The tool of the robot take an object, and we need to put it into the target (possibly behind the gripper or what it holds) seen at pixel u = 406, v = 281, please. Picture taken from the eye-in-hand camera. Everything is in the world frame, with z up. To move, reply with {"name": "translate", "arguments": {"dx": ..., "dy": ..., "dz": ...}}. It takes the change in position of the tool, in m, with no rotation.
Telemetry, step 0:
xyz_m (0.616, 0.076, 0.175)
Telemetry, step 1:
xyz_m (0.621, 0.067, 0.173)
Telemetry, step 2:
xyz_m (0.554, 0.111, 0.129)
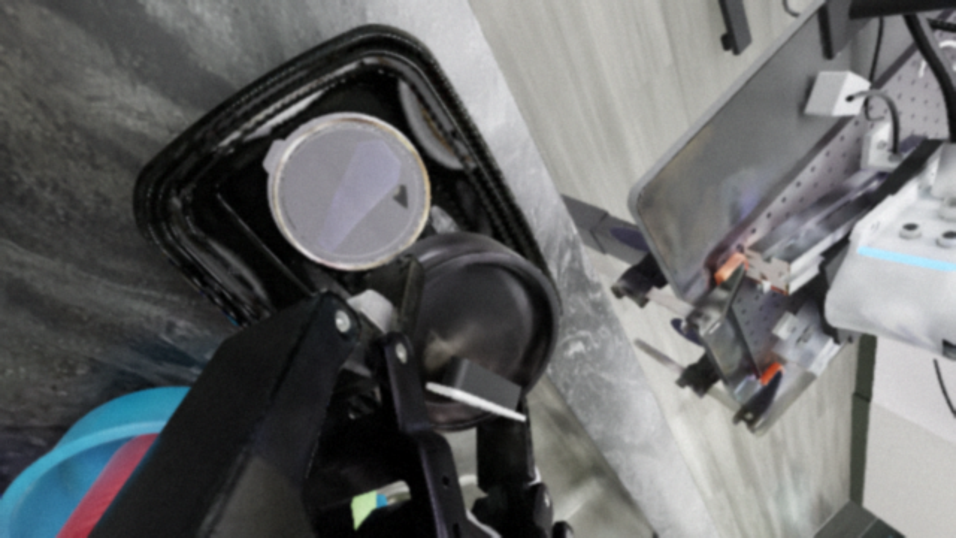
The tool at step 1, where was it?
(0.621, 0.067, 0.173)
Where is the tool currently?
(0.554, 0.111, 0.129)
